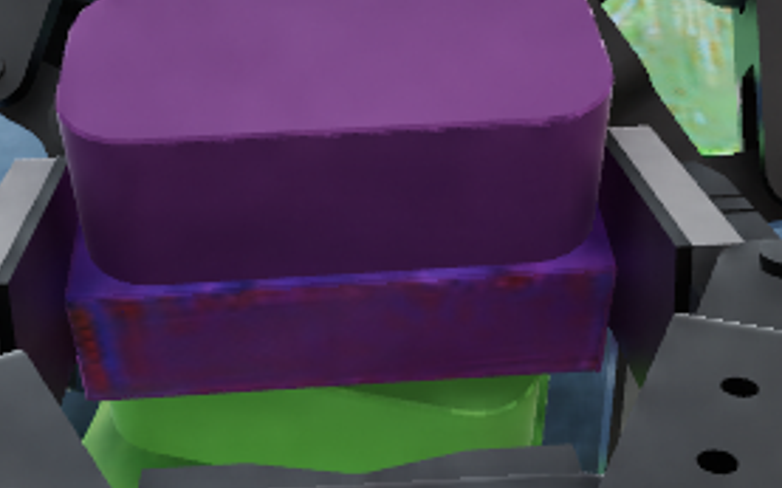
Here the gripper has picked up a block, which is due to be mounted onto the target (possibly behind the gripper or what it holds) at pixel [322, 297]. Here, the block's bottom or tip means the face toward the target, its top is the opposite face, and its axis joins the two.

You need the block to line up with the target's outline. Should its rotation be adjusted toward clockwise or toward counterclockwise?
It should be adjusted toward clockwise.
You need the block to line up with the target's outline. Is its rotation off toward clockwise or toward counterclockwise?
It's off toward counterclockwise.
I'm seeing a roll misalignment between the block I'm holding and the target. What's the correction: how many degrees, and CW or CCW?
16° CW
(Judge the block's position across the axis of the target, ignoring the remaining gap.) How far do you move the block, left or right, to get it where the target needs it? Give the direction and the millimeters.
2.5 mm left
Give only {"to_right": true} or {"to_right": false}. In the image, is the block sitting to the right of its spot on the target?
{"to_right": true}
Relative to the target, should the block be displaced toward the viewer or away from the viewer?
Away from the viewer
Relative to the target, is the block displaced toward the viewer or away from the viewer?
Toward the viewer
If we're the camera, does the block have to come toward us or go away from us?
away from us
